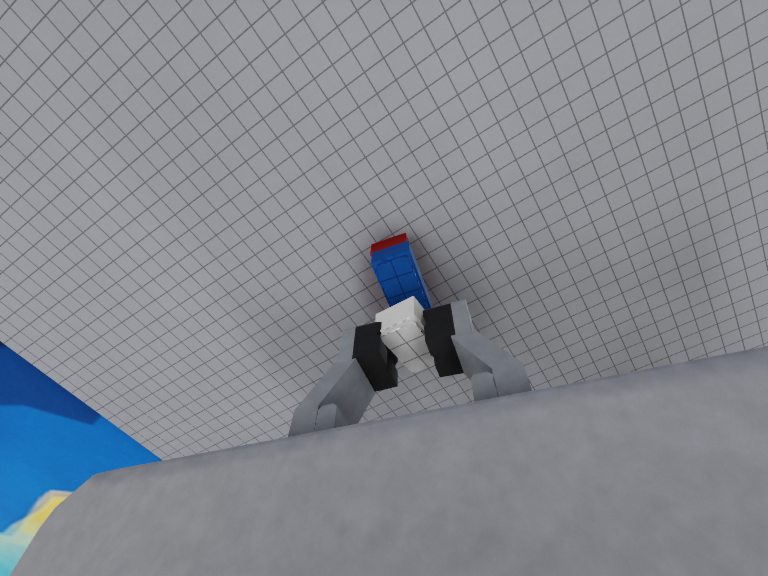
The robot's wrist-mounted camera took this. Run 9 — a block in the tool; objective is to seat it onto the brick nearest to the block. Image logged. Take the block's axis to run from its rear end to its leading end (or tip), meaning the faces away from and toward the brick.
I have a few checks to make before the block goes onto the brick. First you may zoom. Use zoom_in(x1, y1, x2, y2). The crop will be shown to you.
zoom_in(290, 220, 520, 450)
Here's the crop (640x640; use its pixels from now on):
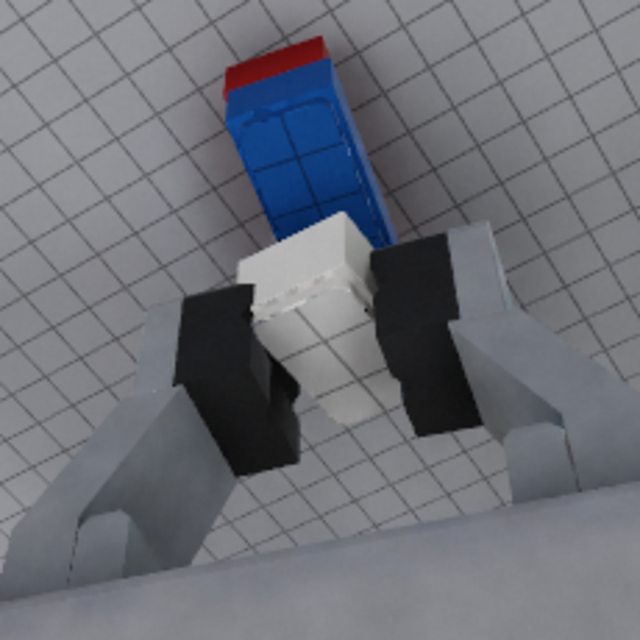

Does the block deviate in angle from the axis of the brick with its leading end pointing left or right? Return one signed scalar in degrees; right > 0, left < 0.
1

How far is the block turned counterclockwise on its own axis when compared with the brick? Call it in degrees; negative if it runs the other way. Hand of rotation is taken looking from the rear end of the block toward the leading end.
13

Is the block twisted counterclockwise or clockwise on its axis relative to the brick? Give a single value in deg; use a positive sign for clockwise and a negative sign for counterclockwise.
-13

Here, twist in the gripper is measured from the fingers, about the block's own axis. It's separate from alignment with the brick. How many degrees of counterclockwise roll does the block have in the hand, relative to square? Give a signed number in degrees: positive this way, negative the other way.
14

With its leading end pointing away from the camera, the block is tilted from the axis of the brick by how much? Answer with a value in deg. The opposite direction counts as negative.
-8

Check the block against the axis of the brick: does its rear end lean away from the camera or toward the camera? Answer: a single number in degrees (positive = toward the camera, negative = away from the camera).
-8

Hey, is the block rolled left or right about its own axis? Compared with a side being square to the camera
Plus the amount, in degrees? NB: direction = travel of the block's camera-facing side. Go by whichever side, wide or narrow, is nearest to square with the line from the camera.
30° left

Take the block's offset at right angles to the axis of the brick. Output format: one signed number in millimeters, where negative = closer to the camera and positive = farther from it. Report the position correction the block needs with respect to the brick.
3.2
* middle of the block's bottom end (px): [339, 295]
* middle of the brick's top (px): [335, 250]
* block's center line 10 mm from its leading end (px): [341, 351]
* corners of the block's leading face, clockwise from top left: [237, 262], [343, 210], [436, 327], [335, 371]
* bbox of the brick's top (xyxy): [232, 98, 427, 380]
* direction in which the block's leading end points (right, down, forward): [0.03, -0.61, 0.79]
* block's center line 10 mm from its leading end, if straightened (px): [342, 342]
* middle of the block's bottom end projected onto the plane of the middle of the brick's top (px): [334, 230]
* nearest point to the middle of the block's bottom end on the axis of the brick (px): [339, 315]
